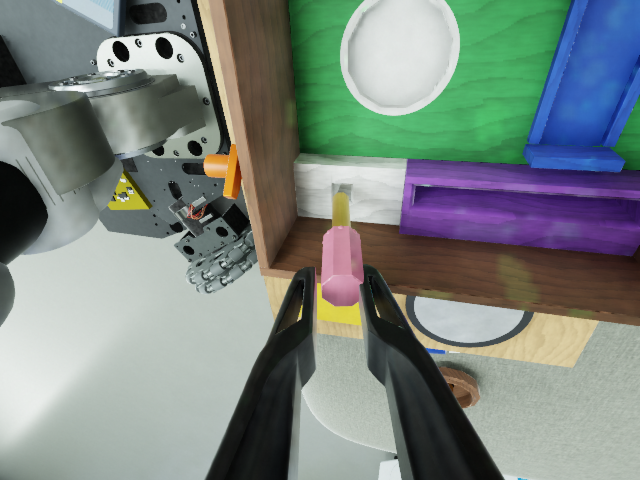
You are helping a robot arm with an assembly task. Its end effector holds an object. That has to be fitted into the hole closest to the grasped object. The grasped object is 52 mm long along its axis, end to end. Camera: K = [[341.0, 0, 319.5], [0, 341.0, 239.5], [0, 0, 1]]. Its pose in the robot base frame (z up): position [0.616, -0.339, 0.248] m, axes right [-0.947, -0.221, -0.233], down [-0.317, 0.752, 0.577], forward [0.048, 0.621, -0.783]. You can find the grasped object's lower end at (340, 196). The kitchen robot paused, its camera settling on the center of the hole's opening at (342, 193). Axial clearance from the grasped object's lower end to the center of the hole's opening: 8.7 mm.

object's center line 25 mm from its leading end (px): (341, 232)
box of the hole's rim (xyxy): [332, 183, 352, 203]
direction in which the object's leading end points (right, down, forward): [0.04, -0.58, 0.82]
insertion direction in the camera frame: [0.23, -0.58, 0.78]
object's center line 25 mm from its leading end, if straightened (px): (326, 233)
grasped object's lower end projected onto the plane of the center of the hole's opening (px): (344, 185)

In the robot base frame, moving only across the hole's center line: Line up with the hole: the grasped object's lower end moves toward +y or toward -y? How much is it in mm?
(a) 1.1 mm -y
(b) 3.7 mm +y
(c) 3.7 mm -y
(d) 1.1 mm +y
b

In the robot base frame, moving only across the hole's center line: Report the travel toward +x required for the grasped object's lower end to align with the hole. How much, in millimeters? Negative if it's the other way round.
-0.1

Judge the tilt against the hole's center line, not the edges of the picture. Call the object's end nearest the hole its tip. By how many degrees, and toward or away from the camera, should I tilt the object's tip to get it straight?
4.5 degrees, toward the camera.

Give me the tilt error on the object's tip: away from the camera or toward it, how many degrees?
Away from the camera, 4.5°

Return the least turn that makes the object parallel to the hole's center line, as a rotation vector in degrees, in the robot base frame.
[-4, 11, 0]

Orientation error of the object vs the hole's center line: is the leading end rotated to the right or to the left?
left

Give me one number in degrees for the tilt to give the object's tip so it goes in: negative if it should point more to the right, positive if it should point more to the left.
-10.5°

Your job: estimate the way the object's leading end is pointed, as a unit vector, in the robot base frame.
[0.19, 0.07, -0.98]

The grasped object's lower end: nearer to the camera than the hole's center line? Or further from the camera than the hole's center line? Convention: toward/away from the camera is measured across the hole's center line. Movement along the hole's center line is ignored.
nearer

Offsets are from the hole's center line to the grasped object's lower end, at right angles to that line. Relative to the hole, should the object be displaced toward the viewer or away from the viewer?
Away from the viewer

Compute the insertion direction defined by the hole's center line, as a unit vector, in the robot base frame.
[0.00, 0.00, -1.00]
